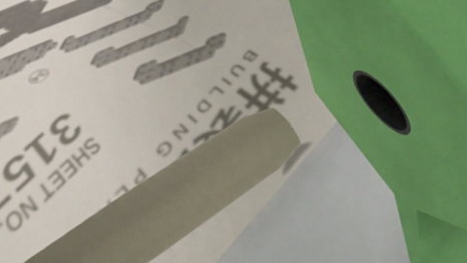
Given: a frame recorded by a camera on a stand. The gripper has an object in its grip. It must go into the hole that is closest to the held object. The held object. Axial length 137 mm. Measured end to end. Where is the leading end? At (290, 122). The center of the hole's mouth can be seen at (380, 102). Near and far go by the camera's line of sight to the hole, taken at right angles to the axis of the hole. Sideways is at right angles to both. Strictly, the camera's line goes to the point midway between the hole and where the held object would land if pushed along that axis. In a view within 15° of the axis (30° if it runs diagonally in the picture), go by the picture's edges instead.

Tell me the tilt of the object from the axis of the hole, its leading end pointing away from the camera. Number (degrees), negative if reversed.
-1

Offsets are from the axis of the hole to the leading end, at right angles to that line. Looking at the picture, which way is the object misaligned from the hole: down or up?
Up

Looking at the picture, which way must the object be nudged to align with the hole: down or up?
Down

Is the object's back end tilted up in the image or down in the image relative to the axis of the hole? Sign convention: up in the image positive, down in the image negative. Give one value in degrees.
0
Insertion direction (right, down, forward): [0.78, -0.49, 0.39]
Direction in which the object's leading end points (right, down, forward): [0.78, -0.50, 0.38]
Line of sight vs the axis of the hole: 68°
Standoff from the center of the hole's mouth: 16 mm
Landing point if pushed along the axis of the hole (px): (361, 74)
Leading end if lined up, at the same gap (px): (309, 152)
